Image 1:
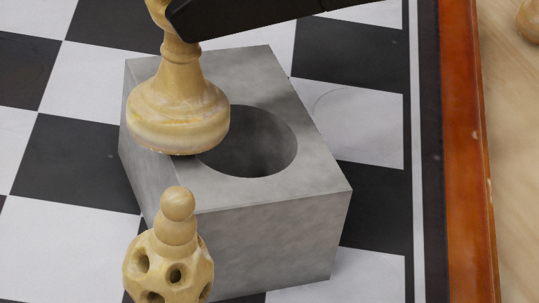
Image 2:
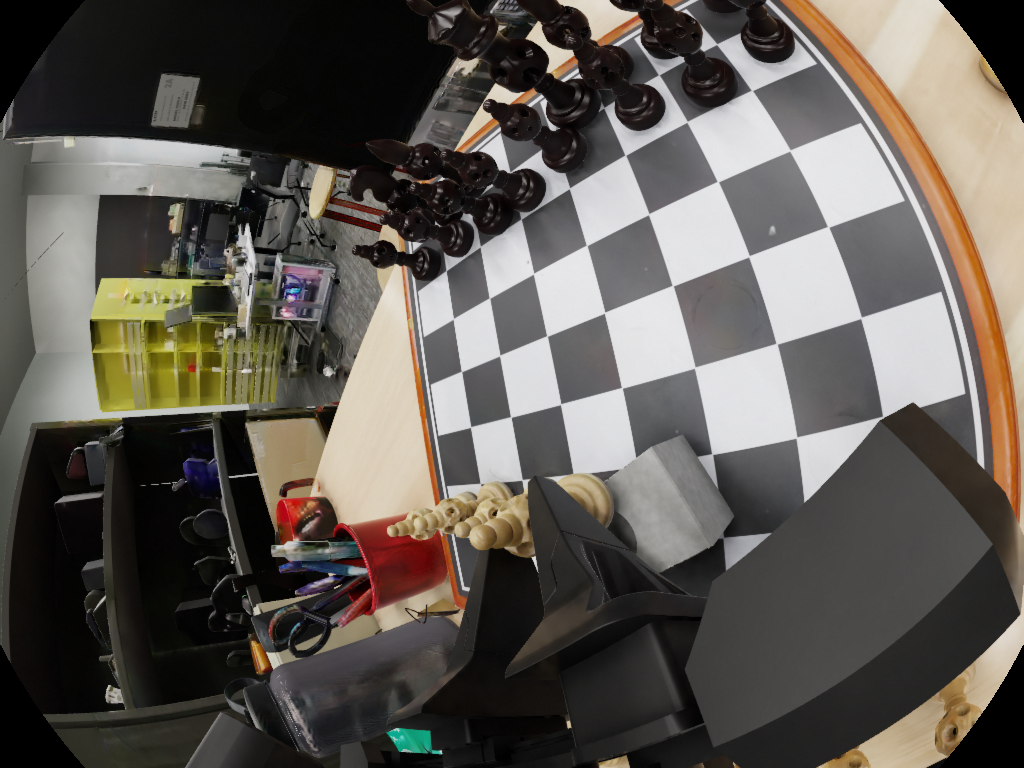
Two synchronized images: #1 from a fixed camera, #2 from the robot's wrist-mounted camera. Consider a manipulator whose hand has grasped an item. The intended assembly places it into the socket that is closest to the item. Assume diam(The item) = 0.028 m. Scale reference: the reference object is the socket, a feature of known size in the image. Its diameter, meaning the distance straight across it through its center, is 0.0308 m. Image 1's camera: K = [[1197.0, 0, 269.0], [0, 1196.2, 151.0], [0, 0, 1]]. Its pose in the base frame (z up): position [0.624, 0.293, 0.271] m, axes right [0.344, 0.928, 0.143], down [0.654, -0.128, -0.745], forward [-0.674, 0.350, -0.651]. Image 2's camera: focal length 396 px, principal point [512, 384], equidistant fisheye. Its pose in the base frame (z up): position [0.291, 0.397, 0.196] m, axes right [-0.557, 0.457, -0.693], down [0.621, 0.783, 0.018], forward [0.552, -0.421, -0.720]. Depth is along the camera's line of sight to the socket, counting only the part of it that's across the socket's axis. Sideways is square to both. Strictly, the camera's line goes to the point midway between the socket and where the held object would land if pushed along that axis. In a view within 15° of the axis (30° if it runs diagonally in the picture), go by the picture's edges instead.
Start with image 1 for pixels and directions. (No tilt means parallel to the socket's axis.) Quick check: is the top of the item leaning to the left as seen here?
Yes.
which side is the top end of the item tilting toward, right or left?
left
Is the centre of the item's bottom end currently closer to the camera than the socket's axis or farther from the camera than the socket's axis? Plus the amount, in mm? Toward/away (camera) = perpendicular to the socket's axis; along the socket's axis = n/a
Closer, 4 mm
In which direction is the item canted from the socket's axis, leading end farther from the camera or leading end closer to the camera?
Closer
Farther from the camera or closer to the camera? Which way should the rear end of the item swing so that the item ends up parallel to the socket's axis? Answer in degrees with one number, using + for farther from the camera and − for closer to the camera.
-7.0
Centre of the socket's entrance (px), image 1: [242, 139]
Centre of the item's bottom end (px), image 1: [177, 128]
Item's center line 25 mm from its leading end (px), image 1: [181, 48]
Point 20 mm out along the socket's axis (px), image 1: [252, 83]
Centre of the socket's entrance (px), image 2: [605, 541]
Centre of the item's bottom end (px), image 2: [585, 504]
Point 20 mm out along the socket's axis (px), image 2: [578, 558]
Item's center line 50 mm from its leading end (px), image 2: [512, 531]
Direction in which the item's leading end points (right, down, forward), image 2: [0.62, 0.08, 0.78]
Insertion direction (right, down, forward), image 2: [0.69, -0.02, 0.72]
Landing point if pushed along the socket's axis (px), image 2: [590, 502]
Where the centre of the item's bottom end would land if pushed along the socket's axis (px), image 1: [176, 138]
